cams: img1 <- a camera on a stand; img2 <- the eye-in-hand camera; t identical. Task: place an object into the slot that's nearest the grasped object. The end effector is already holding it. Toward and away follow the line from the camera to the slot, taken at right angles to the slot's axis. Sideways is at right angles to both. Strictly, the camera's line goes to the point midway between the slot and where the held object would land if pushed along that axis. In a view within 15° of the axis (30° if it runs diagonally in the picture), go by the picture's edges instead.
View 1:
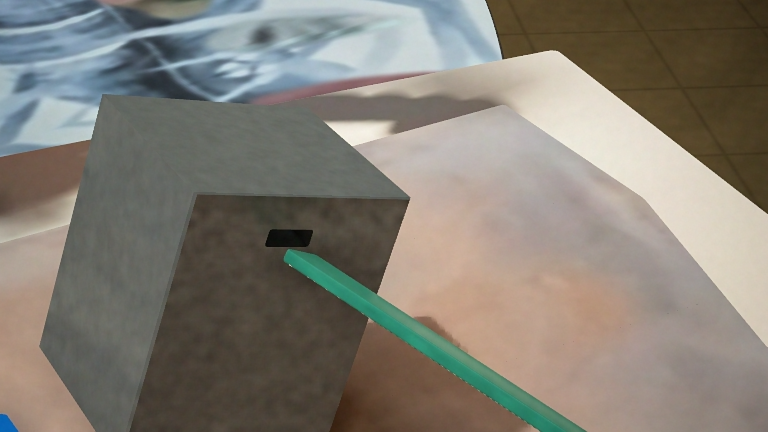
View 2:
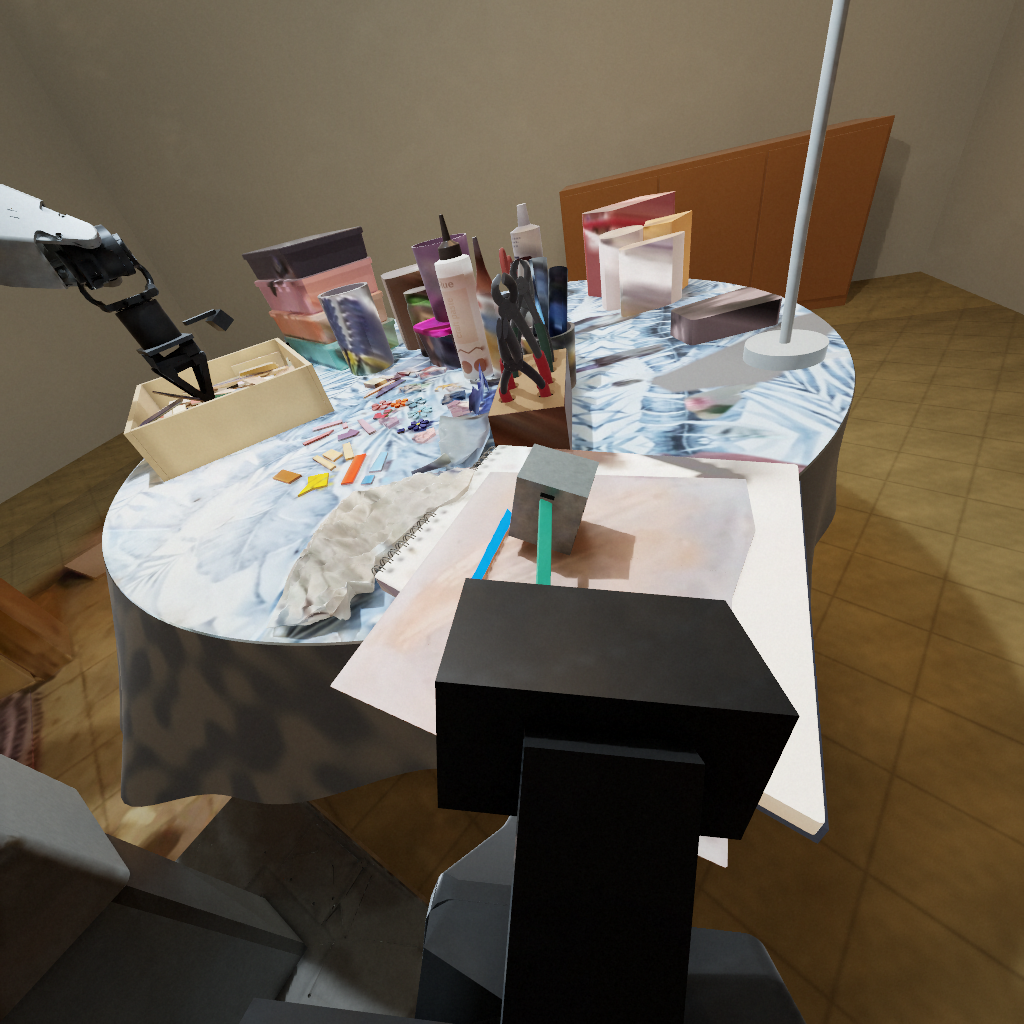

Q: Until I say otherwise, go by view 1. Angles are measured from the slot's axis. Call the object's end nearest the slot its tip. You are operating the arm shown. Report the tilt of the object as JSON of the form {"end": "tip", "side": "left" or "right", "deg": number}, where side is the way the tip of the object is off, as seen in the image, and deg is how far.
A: {"end": "tip", "side": "left", "deg": 10}
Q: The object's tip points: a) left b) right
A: a
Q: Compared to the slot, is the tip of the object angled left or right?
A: Left.
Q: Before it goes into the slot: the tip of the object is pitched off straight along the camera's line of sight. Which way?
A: Toward the lens
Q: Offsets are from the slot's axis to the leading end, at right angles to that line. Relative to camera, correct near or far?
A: Near
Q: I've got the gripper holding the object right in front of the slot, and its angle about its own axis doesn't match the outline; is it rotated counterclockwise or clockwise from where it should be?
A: It's rotated 15° clockwise from where it should be.
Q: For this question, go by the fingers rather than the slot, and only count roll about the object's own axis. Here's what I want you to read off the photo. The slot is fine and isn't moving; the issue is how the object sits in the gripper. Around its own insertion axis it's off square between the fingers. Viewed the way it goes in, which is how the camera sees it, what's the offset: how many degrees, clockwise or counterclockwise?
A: 19 degrees clockwise
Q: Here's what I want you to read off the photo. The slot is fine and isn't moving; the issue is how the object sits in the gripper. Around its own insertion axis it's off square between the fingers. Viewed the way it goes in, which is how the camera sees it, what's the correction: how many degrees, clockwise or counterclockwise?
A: 19 degrees counterclockwise
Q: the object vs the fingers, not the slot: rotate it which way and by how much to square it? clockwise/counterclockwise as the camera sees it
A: counterclockwise, 19°
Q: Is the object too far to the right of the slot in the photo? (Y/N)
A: N
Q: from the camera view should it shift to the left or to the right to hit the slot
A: to the right
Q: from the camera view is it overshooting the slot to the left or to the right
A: to the left
